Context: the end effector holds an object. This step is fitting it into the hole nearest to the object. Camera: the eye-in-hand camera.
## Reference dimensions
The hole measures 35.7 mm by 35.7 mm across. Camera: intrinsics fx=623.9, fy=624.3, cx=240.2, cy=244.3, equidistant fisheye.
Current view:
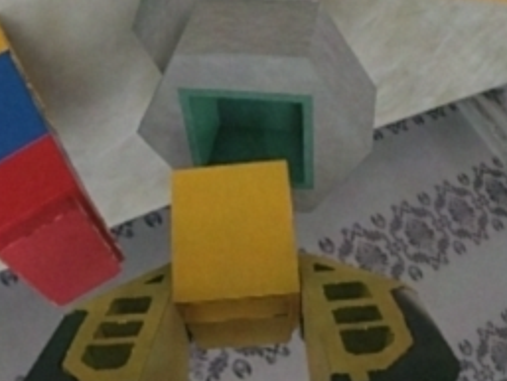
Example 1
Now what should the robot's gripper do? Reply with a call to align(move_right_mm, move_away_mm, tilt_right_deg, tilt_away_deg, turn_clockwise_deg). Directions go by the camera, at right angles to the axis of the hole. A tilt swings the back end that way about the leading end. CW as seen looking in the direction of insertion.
align(0.3, 1.8, -17, -9, -2)
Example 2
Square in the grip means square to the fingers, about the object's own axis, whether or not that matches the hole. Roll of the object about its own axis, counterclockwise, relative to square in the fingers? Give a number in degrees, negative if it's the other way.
0
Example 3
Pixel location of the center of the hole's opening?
(249, 141)
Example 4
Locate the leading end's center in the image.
(233, 193)
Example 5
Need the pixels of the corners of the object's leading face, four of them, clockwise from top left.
(170, 170), (286, 159), (287, 213), (188, 222)
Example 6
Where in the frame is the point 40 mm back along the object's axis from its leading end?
(241, 323)
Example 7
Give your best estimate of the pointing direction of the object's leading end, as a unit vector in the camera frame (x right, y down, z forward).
[-0.06, -0.91, 0.42]
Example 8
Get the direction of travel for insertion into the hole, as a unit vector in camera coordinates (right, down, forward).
[0.20, -0.79, 0.58]
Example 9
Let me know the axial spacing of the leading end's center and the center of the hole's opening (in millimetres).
24.4 mm
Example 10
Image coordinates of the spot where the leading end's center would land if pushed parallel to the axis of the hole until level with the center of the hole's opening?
(249, 137)
